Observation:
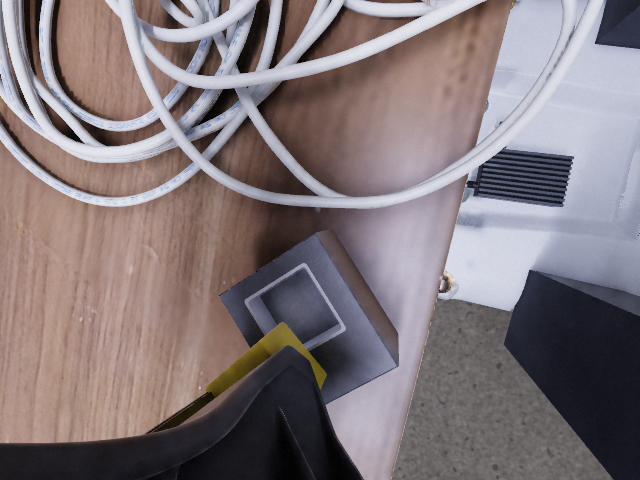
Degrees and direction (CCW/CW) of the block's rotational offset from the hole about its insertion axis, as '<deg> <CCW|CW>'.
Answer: 9 CCW
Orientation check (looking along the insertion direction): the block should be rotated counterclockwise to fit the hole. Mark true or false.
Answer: False
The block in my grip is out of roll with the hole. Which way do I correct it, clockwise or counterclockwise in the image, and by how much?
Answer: Clockwise, by 9°.
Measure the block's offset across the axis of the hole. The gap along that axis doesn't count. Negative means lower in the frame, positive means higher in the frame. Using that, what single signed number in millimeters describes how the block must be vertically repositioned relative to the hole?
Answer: +18.5 mm
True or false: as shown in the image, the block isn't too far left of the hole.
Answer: False
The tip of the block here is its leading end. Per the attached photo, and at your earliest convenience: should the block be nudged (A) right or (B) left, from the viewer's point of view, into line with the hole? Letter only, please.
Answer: A
